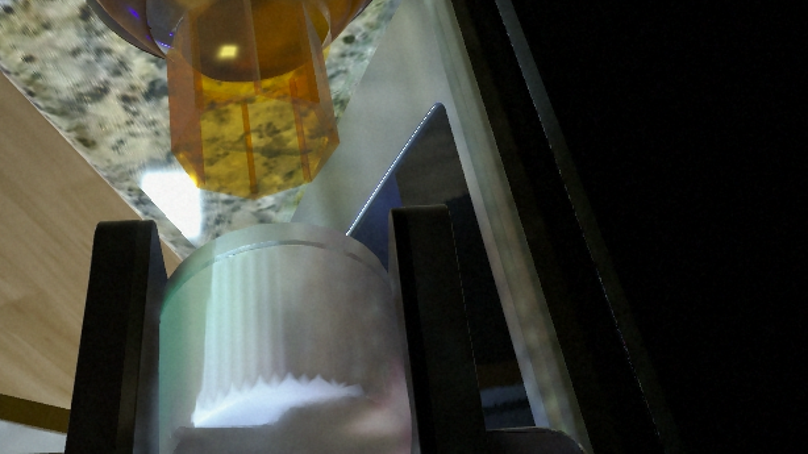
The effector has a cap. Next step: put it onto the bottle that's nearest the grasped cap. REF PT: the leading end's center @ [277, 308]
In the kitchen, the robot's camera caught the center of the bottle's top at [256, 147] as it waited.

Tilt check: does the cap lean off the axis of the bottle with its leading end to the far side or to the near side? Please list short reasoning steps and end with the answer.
If it were straight, the cap would be seen about 58° from end-on
It's seen about 48° from end-on
Its tail end leans 58 - 48 = 10° to the near side, so its leading end points to the far side
So: far side

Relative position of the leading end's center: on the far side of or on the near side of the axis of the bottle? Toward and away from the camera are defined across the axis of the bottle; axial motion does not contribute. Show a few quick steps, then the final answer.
Leading end at [277, 308], bottle at [256, 147]
Gap along the axis ≈ 32.7 mm
Pushed straight on, it lands at [253, 122]
Its miss has a component of 25.5 px to the near side
Scale that way ≈ 4.37 px/mm
Offset = 25.5 / 4.37 = 5.8 mm
So: near side
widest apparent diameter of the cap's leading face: 233 px
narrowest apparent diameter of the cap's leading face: 159 px
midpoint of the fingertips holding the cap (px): [279, 248]
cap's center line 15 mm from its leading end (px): [287, 401]
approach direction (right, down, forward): [-0.14, -0.76, 0.63]
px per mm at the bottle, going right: 6.5
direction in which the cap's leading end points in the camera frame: [-0.11, -0.64, 0.76]
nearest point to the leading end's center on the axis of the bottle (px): [280, 331]
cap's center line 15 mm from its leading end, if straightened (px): [291, 412]
